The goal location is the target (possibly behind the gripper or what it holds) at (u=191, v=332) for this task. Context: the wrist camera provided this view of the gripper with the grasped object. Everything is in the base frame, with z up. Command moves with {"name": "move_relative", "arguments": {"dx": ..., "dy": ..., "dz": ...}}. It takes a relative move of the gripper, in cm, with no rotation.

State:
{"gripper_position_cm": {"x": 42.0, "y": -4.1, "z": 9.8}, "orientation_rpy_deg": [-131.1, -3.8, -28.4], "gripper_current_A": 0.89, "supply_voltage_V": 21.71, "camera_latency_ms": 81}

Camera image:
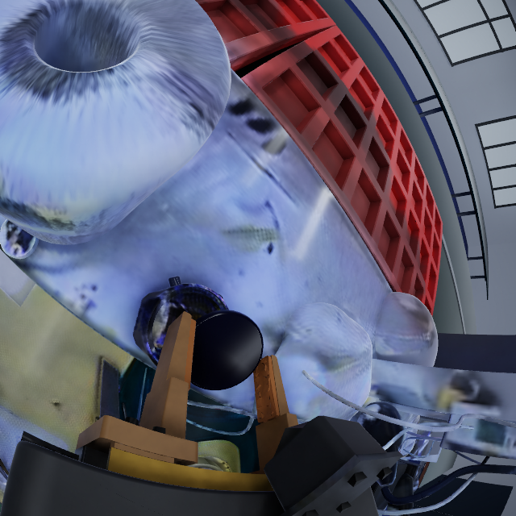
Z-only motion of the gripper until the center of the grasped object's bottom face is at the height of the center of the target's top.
{"name": "move_relative", "arguments": {"dx": 0.0, "dy": 0.0, "dz": -0.8}}
